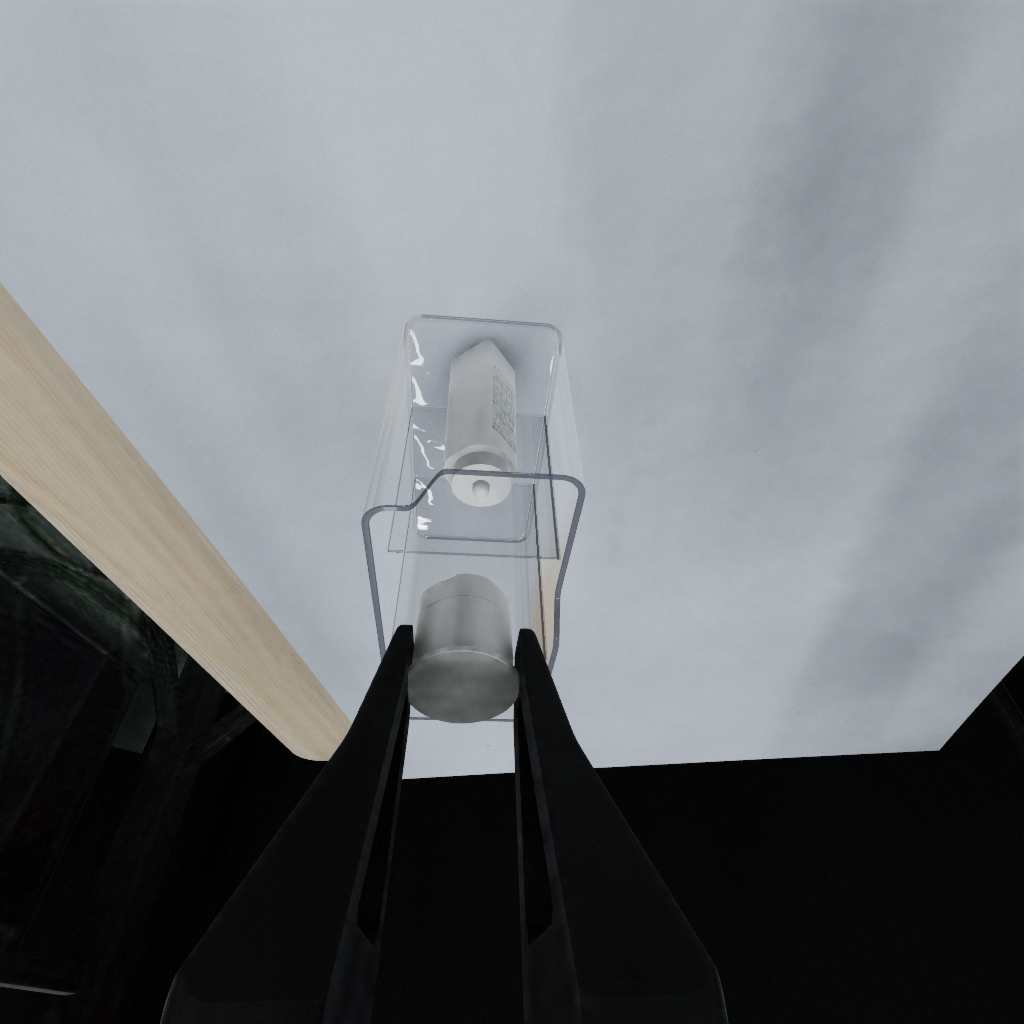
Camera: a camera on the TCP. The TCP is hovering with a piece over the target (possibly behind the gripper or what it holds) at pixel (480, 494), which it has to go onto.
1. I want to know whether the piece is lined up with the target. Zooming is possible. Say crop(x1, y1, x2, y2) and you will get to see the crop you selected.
crop(310, 430, 640, 760)
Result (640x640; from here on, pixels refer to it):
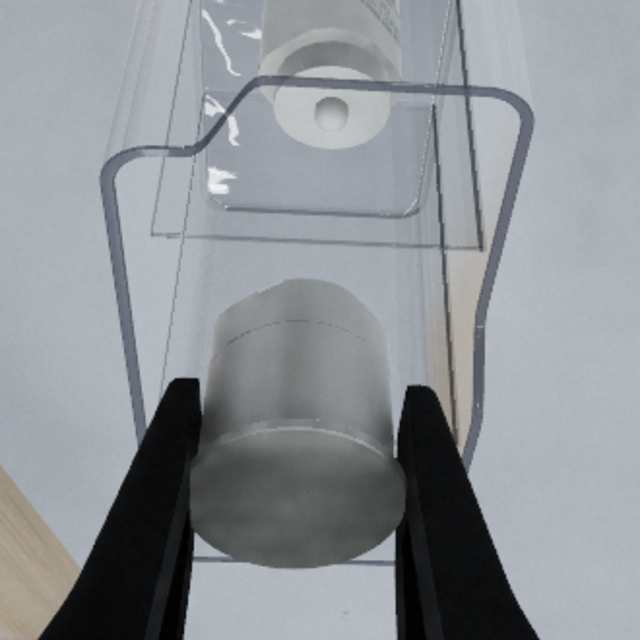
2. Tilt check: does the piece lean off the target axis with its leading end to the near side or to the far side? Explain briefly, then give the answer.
If it were straight, the piece would be seen about 56° from end-on
It's seen about 46° from end-on
Its rear end leans 56 - 46 = 10° to the near side, so its leading end points to the far side
=> Far side
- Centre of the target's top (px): (330, 125)
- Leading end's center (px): (300, 343)
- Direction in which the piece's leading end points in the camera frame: [-0.04, -0.60, 0.80]
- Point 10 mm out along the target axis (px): (329, 171)
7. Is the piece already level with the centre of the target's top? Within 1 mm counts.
No
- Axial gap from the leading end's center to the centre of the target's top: 42.3 mm
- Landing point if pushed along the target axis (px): (311, 124)
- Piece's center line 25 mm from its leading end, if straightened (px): (292, 515)
